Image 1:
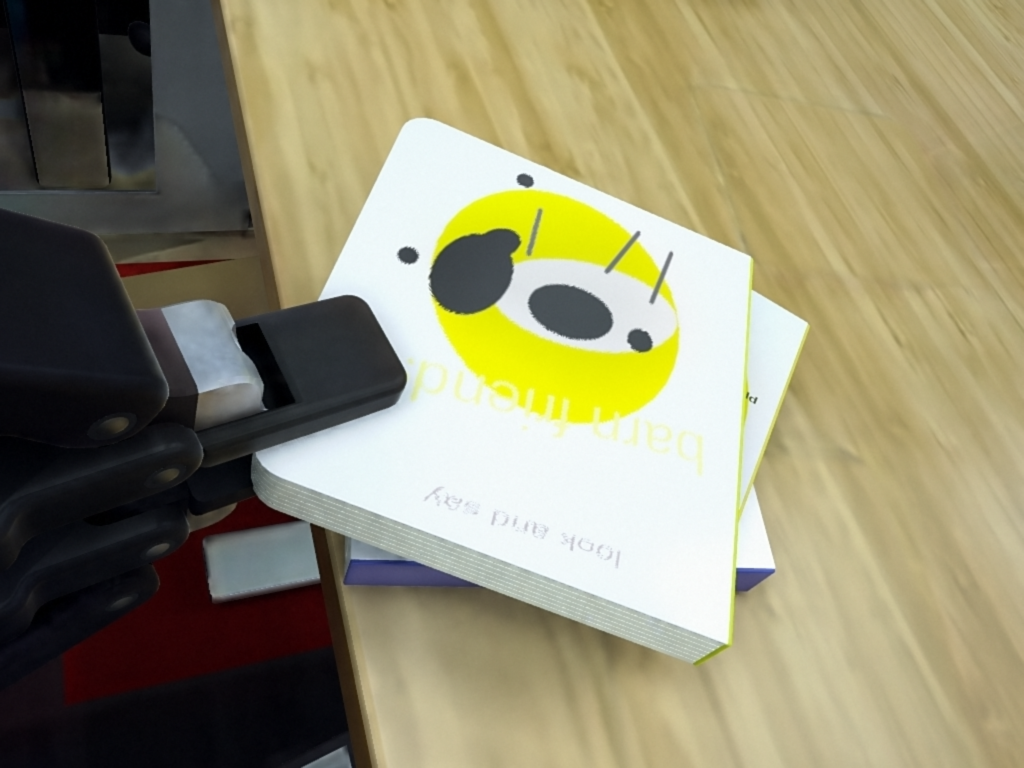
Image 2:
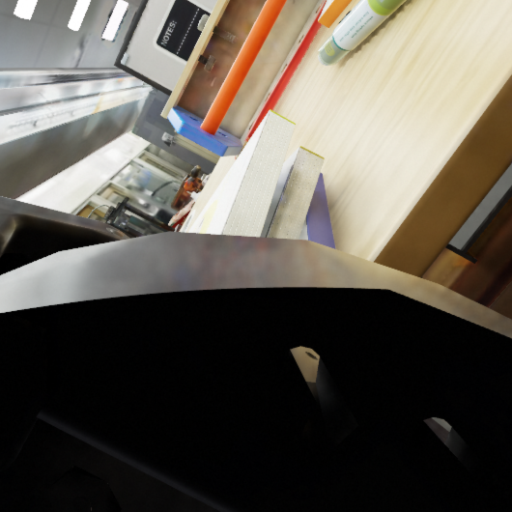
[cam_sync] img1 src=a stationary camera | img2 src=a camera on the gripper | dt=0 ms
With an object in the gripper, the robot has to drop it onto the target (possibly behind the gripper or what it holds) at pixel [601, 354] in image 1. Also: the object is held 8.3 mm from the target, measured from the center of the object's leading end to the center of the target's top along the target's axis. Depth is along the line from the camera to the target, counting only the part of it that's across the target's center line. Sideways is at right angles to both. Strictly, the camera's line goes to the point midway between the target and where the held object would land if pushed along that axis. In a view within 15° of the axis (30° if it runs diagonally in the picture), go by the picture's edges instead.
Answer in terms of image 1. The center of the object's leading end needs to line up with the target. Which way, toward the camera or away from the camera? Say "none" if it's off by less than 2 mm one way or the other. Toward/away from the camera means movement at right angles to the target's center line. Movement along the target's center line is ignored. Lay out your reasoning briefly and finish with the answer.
Image 1: leading end at [527, 378], target at [601, 354]
Image 2: leading end at [223, 256], target at [229, 257]
Let g be the gap along the axis, d the offset away from image 1's camera, and s the offset to the right in image 1
s ≈ -11.5 mm
In image 1 it looks -12.8 mm out along the axis: 0.67 g + 0.74 d + 0.03 s = -12.8
In image 2 it looks 2.6 mm out along the axis: 0.98 g + 0.19 d + 0.08 s = 2.6
Solving: g = 8.3 mm, d = -24.4 mm
Answer: Away
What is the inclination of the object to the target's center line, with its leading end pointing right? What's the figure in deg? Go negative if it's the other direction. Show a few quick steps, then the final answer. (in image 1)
Leading end at [527, 378]
10 mm back along its center line: [543, 352]
If it were straight, that would be at [541, 351]
The difference has a component of 1.0 px right
At about 4.88 px/mm, that's 1.0 / 4.88 = 0.2 mm
Its rear end leans asin(0.2 / 10) = 1° that way, so its leading end points left
Answer: -1
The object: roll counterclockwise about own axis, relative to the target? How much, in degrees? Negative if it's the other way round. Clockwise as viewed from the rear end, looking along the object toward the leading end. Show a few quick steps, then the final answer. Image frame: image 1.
Across its leading end, its midline runs from [329, 303] to [712, 448]
Matched to the target, that would run from [353, 268] to [703, 489]
So it's rolled about 15° counterclockwise
Answer: 15
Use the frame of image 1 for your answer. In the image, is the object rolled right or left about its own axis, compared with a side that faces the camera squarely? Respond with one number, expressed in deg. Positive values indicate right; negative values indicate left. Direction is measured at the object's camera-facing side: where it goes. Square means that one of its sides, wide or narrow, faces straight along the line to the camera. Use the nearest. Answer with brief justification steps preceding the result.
Across its leading end, its midline runs from [329, 303] to [712, 448]
Square to the camera, that would run from [350, 272] to [704, 484]
So it's rolled about 13° right
Answer: 13
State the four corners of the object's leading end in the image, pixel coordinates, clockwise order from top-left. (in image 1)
[399, 157], [725, 290], [694, 668], [232, 509]
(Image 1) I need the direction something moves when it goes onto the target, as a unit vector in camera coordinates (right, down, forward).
[-0.29, 0.54, 0.79]
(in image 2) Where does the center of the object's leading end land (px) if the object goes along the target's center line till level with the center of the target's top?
[239, 264]
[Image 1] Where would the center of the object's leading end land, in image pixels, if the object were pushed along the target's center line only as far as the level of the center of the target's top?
[516, 398]
